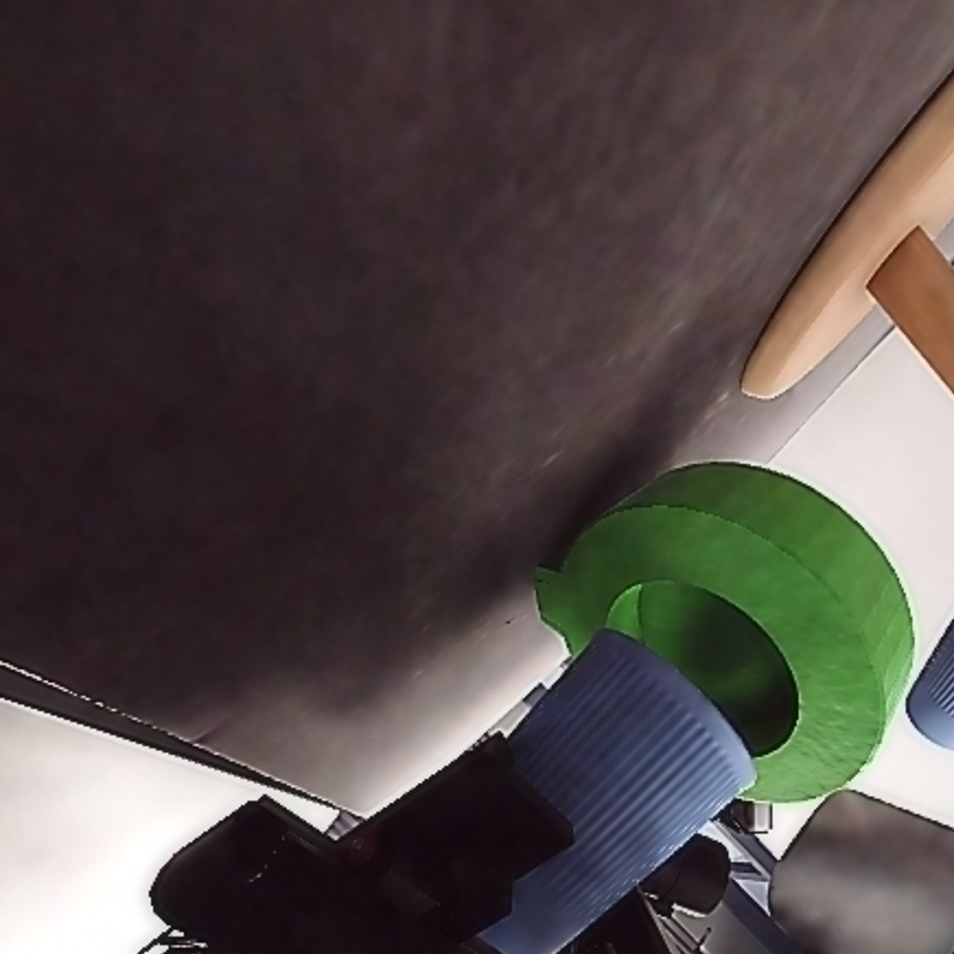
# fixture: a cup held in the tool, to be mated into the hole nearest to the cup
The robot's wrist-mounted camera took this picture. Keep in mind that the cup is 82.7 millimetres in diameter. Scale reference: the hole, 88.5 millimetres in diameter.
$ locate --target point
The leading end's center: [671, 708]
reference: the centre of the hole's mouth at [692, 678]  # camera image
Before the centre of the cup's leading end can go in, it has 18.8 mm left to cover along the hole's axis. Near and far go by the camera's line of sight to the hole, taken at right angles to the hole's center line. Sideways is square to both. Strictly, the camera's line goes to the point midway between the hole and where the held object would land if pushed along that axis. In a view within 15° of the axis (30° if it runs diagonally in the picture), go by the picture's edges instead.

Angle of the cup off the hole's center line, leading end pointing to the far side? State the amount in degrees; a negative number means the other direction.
-20
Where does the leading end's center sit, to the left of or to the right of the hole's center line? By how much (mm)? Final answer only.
1.3 mm right
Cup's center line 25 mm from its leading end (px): [625, 754]
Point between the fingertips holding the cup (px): [553, 802]
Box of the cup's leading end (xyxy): [595, 626, 757, 784]
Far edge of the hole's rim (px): [654, 723]
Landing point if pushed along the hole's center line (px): [695, 679]
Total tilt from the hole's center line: 21°
